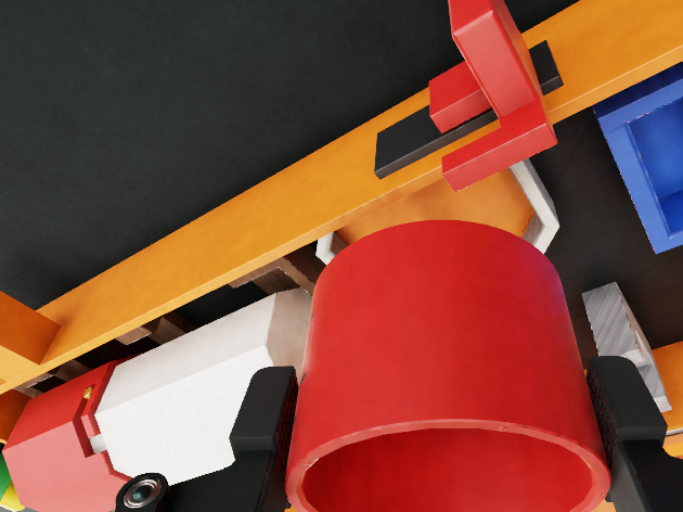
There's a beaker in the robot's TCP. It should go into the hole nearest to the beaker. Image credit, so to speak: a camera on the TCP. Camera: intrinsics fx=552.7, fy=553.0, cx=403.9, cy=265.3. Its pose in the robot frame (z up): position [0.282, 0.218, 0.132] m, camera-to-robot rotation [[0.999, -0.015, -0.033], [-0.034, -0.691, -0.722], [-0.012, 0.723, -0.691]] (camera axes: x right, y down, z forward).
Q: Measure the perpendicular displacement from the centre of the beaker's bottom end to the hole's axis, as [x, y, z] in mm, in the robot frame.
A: [0.4, -13.3, 0.0]
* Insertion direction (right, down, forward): [0.01, -0.72, 0.69]
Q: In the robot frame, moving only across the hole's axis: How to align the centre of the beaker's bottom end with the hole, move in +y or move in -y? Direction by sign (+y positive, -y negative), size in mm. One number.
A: -13.3
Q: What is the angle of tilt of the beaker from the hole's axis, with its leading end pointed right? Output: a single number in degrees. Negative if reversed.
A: -1
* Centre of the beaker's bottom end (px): [436, 310]
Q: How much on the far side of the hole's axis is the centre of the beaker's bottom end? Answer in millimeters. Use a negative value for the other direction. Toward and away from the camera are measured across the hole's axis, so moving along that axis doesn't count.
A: -13.3
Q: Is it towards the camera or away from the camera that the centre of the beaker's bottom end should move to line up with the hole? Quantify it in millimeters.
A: Away, 13.3 mm
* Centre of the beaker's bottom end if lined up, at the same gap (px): [437, 344]
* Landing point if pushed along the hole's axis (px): [432, 206]
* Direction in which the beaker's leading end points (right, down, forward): [0.00, -0.73, 0.69]
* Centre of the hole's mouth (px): [434, 241]
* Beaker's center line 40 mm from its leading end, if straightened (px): [443, 486]
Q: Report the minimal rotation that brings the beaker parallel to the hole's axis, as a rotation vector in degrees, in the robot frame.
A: [0, -1, 0]
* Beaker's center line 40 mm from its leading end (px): [445, 486]
